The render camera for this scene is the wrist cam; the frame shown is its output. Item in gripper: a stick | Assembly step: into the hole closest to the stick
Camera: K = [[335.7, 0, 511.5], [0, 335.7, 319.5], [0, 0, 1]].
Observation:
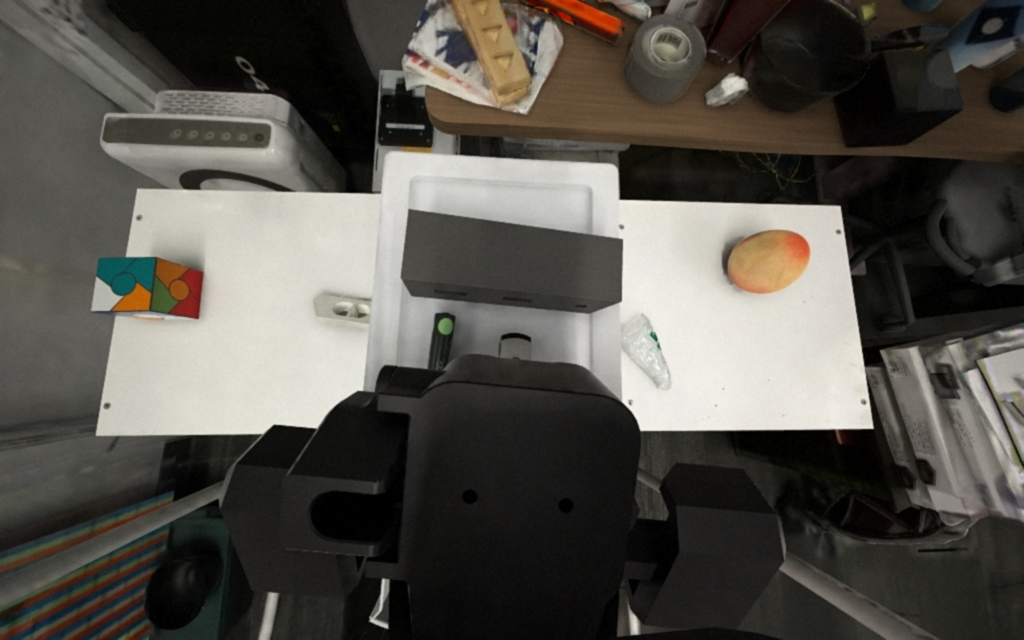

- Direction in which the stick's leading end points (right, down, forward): [0.05, -0.97, 0.24]

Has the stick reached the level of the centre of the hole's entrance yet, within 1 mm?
No

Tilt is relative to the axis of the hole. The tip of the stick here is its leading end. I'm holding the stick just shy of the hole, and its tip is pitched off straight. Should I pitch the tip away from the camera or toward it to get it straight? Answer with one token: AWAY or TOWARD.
TOWARD

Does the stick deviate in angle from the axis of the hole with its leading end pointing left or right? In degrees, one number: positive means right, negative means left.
-1
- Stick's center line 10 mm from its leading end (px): (515, 350)
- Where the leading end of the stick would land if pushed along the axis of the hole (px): (518, 299)
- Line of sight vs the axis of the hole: 78°
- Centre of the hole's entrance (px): (517, 299)

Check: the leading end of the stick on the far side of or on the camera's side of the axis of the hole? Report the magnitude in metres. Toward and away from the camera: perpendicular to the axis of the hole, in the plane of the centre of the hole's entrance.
Can't tell exactly from this view: somewhere between 0.012 m to the camera's side and 0.002 m to the far side. I'd look again from closer, or from another side.
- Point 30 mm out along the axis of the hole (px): (514, 347)
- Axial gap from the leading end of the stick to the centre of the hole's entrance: 0.022 m
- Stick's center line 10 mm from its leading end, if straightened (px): (514, 350)
